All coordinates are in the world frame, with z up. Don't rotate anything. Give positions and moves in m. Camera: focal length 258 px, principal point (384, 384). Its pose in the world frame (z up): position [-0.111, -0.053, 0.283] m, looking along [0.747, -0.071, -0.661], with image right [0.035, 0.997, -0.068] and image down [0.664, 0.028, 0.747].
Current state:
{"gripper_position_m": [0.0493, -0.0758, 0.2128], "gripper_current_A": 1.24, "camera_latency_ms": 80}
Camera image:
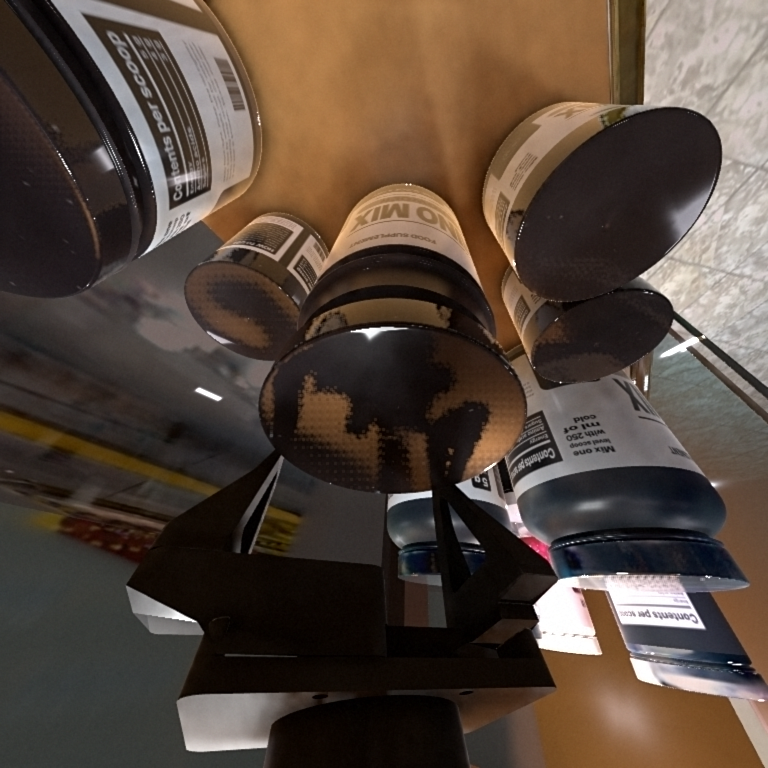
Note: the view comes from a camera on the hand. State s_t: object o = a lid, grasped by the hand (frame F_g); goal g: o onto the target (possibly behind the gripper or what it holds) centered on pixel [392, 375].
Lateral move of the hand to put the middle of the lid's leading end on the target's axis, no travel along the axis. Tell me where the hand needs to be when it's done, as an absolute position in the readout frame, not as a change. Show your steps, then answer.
Now at [0.0493, -0.0758, 0.2128]
Move by [-0.0003, -0.0001, 0.0000]
x: 0.0493 - 0.0003 = 0.0490
y: -0.0758 - 0.0001 = -0.0759
z: 0.2128 + 0.0000 = 0.2128
Answer: [0.0490, -0.0759, 0.2128]
